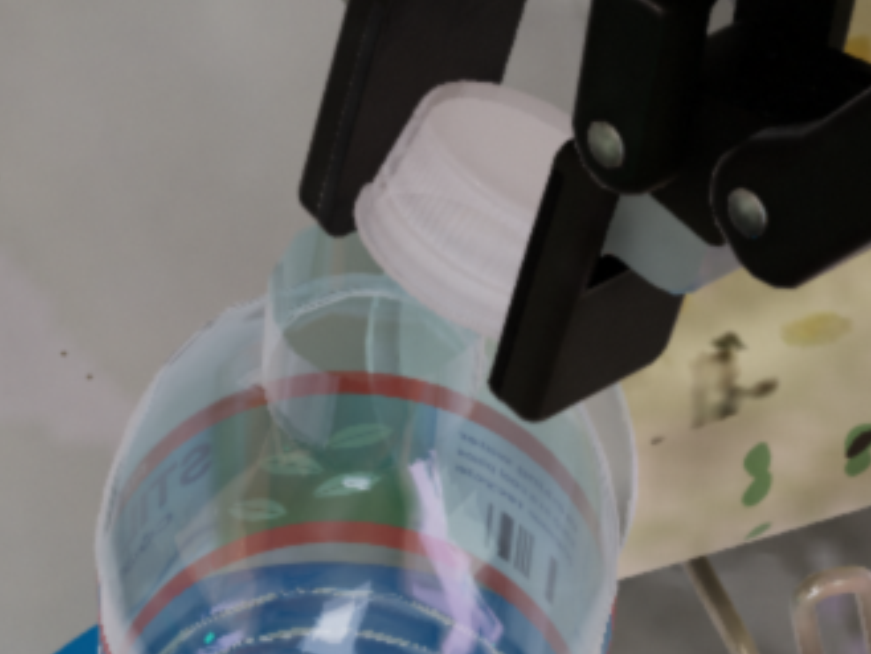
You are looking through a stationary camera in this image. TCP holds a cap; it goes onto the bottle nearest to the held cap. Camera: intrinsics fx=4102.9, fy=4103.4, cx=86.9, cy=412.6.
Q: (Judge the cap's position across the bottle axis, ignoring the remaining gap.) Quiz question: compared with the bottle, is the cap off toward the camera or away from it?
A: Toward it
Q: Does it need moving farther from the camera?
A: Yes.
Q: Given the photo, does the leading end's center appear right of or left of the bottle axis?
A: Right
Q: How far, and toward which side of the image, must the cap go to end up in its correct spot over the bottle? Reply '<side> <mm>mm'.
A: left 10.0mm
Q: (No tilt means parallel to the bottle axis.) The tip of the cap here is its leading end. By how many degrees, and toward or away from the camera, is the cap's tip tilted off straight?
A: 22.8 degrees, toward the camera.
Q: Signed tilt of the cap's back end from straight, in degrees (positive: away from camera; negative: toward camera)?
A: +22.8°
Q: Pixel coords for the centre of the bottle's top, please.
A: (377,293)
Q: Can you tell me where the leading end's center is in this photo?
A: (473,262)
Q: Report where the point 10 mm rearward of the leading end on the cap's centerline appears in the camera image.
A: (516,190)
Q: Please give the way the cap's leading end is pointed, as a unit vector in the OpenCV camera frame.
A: [-0.40, 0.75, 0.52]
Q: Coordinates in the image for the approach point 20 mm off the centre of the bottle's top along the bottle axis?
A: (385,181)
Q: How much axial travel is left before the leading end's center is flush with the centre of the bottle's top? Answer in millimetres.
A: 14.1 mm
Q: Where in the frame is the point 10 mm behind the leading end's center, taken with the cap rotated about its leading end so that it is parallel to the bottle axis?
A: (478,205)
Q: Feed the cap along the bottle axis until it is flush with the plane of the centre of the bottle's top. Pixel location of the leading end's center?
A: (465,340)
